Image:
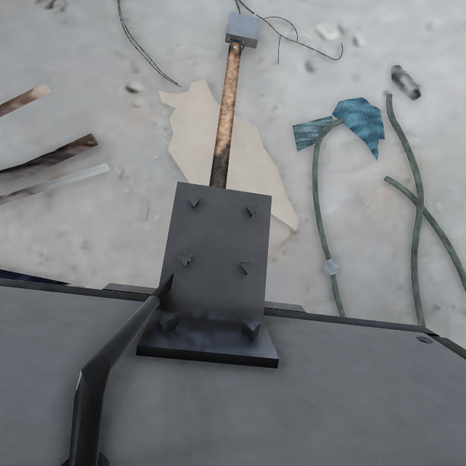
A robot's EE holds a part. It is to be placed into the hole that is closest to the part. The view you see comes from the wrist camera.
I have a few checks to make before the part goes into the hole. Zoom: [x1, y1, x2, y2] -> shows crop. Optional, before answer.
[180, 10, 280, 110]
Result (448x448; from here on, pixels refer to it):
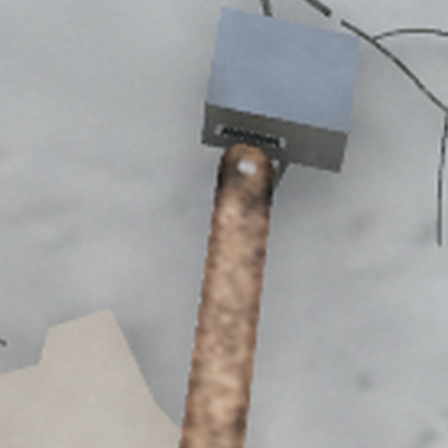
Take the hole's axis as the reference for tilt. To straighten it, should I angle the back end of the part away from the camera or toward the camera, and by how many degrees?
Away from the camera, 7 degrees
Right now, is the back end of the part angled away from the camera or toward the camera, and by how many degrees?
Toward the camera, 7 degrees
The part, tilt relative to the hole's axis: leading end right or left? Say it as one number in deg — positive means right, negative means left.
-1
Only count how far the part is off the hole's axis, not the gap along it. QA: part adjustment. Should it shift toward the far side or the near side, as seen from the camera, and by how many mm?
Near side, 1.7 mm
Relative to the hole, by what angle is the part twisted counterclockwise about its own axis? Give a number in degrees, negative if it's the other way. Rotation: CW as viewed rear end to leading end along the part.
-2
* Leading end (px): (249, 148)
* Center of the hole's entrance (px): (251, 136)
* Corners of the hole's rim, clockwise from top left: (222, 126), (280, 139), (279, 146), (221, 134)
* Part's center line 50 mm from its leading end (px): (229, 304)
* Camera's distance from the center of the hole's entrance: 32.8 cm
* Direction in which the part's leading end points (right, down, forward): [0.08, -0.90, 0.43]
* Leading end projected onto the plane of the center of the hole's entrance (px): (250, 144)
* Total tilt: 8 deg
